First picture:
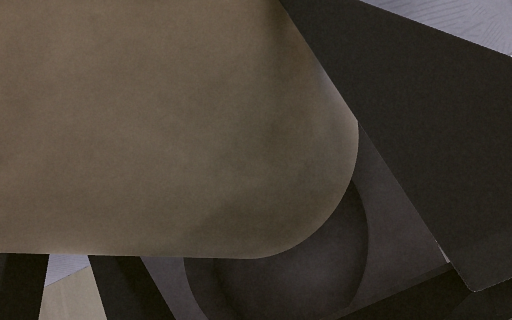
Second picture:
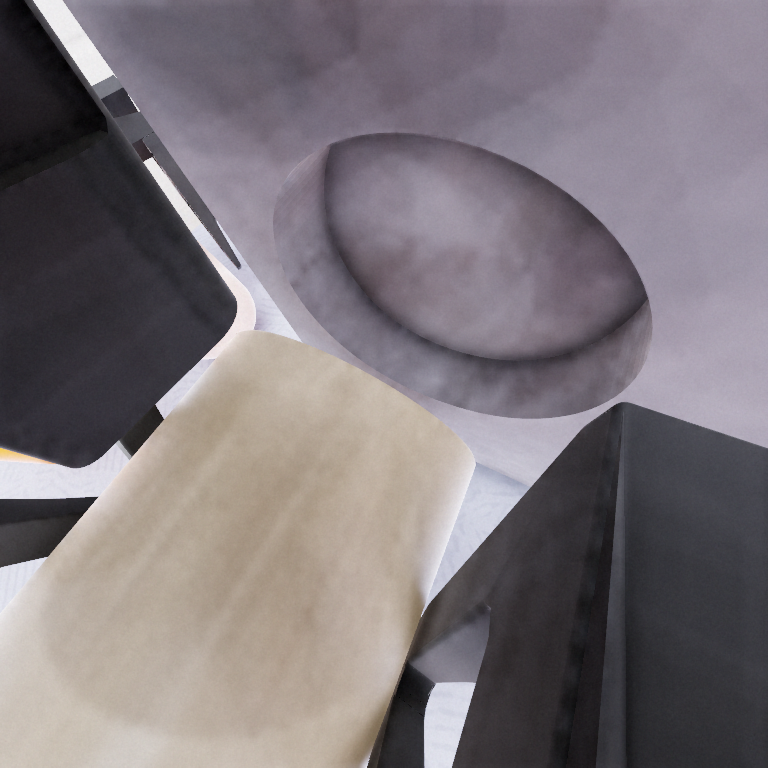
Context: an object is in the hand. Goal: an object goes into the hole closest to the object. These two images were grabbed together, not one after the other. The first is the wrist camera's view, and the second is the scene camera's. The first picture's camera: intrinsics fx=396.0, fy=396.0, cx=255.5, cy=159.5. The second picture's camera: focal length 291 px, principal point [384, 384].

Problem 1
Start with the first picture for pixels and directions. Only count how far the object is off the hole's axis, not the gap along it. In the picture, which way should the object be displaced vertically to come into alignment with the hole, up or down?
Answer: Down

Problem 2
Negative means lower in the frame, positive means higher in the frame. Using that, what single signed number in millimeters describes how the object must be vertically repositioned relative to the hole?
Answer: -28.2 mm
